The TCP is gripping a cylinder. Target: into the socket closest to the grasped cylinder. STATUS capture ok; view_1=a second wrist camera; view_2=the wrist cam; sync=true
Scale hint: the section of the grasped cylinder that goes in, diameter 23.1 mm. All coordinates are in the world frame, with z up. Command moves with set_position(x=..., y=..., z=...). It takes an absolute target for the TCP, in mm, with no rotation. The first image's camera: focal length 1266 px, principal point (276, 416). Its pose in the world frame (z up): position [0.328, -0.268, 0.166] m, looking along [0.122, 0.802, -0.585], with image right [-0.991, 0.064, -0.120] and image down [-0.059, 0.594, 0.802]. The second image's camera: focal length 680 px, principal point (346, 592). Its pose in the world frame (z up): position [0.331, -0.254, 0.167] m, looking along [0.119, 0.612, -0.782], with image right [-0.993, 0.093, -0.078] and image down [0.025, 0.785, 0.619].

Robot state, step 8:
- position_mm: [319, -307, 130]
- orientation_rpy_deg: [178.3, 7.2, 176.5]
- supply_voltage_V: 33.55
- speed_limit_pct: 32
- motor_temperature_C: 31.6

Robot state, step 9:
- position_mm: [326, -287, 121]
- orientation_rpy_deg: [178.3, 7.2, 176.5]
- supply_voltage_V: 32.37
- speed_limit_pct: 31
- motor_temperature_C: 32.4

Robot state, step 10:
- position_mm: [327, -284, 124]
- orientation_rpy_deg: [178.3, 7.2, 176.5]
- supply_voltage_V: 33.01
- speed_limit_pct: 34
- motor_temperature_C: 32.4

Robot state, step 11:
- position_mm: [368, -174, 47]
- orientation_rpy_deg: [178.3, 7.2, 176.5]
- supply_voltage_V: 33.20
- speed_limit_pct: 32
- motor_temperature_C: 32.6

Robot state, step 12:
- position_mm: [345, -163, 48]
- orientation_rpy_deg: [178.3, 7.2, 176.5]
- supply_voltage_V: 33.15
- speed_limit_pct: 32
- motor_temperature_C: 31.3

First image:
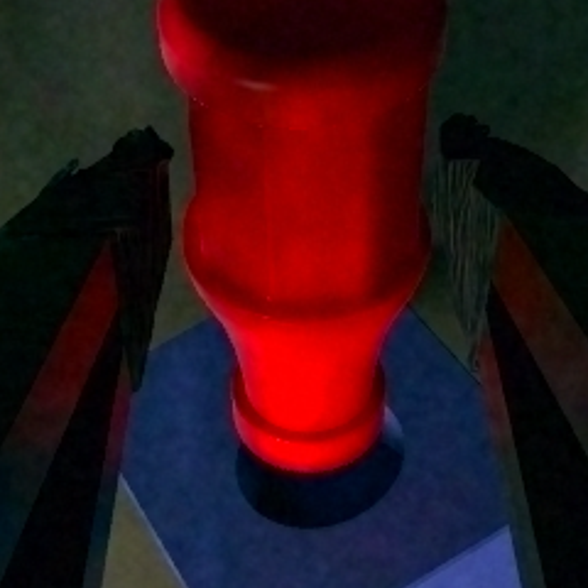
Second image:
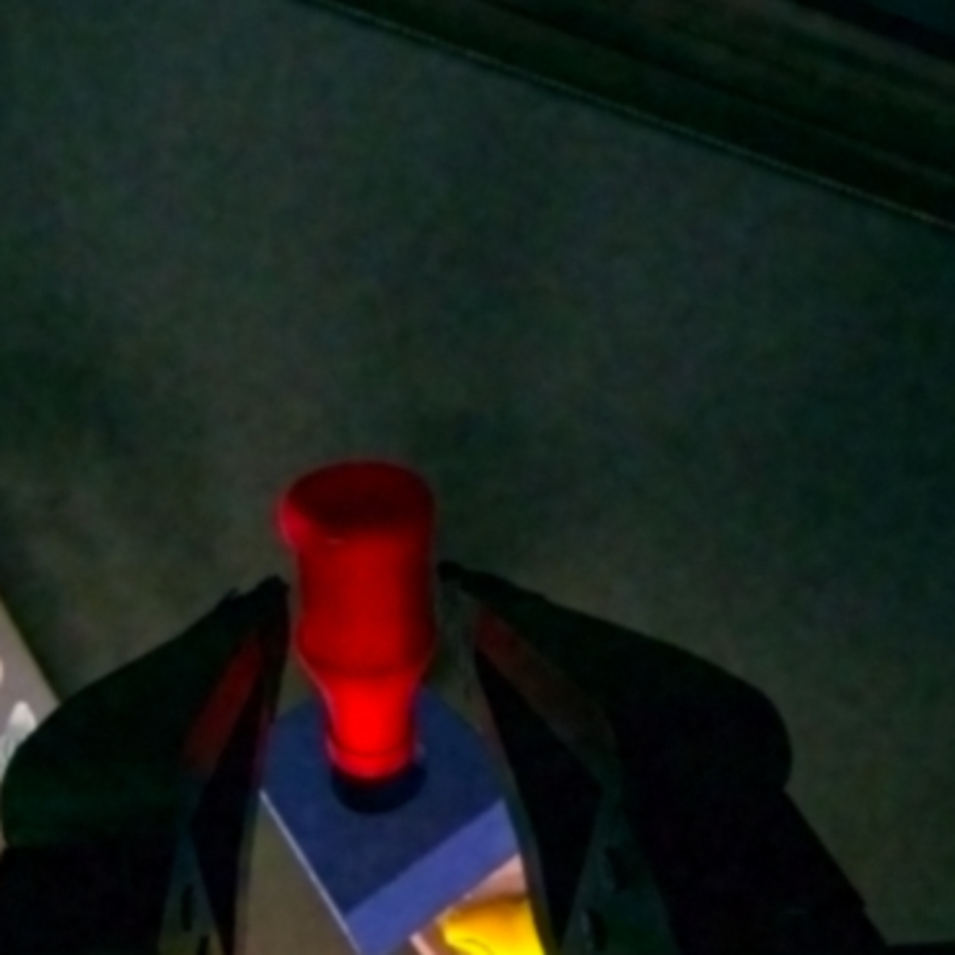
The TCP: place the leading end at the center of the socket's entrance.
set_position(x=344, y=-150, z=47)
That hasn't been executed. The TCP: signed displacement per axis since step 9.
[19, 124, -73]
